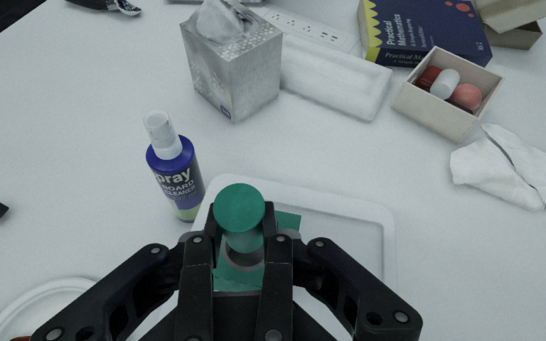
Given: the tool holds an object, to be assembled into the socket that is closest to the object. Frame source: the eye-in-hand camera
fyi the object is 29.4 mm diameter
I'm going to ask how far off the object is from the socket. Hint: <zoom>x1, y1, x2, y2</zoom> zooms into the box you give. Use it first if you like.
<zoom>180, 150, 330, 300</zoom>
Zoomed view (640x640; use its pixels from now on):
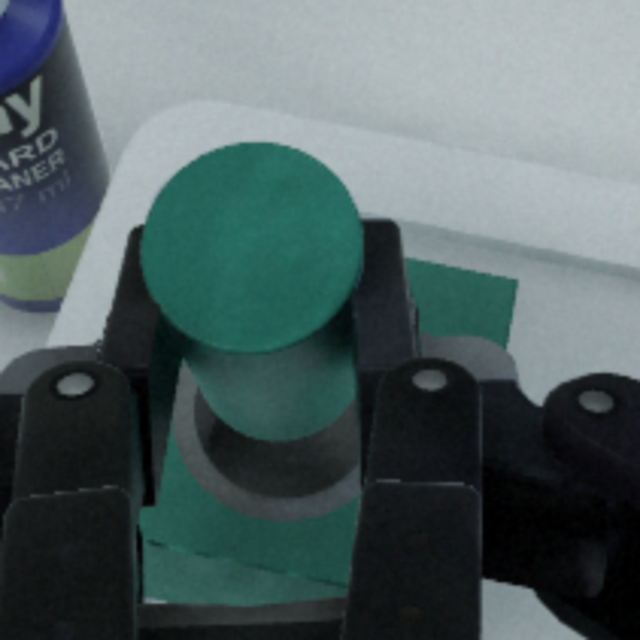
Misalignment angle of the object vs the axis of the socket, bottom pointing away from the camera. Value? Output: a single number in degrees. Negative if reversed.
7.0
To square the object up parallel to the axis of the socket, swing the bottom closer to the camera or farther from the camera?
closer
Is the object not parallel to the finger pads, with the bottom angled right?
yes
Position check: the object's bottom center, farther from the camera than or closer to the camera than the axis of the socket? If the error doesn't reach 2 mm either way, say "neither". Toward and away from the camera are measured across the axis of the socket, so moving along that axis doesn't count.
neither
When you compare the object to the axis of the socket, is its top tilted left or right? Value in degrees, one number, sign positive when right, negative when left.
-2.3
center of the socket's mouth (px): (287, 404)
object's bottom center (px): (281, 355)
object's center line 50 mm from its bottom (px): (258, 265)
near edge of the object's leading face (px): (289, 441)
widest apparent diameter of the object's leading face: 173 px
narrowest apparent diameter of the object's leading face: 166 px
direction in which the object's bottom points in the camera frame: [-0.02, 0.43, 0.90]
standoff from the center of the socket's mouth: 2.38 cm
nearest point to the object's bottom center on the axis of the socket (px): (283, 357)
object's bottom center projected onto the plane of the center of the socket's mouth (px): (285, 401)
